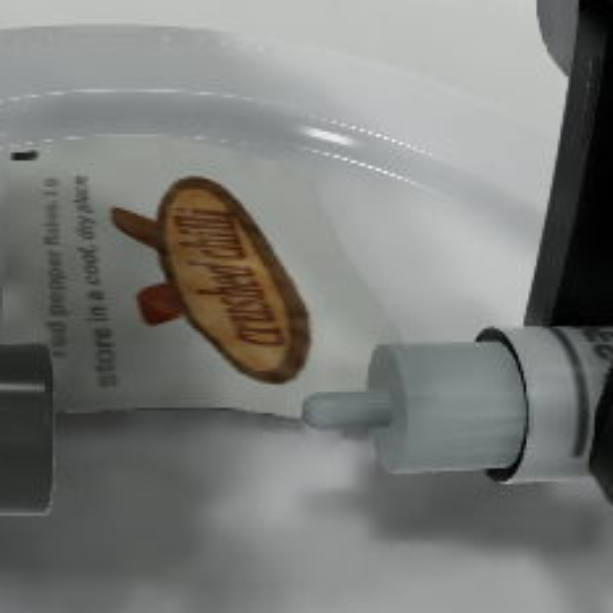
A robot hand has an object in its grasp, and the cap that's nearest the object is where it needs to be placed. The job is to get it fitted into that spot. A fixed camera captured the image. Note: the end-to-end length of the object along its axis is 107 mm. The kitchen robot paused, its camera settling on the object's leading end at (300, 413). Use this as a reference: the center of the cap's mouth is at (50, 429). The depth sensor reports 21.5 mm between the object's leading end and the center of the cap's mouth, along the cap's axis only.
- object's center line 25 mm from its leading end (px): (555, 403)
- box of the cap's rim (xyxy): [47, 360, 53, 497]
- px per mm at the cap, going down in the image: 11.5
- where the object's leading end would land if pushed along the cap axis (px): (52, 406)

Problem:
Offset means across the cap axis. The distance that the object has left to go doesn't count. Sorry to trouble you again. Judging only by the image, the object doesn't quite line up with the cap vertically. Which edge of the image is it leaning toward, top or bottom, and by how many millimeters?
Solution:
Top, 2 mm

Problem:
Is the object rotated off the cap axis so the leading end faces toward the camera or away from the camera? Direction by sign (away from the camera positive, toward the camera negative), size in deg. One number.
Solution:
4

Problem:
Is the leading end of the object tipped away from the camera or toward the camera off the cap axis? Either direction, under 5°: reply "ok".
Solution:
ok

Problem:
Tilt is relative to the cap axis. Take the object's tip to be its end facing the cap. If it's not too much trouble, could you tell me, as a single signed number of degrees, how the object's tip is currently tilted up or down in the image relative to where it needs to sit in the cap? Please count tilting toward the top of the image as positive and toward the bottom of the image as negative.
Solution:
-6°

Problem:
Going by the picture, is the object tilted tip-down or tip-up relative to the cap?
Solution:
tip-down

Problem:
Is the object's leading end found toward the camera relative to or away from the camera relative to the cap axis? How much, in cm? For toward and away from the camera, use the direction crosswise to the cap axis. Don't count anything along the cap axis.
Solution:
Unclear from this view: somewhere between 1.3 cm toward and 0.8 cm away. A closer look or another angle would help.
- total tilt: 7°
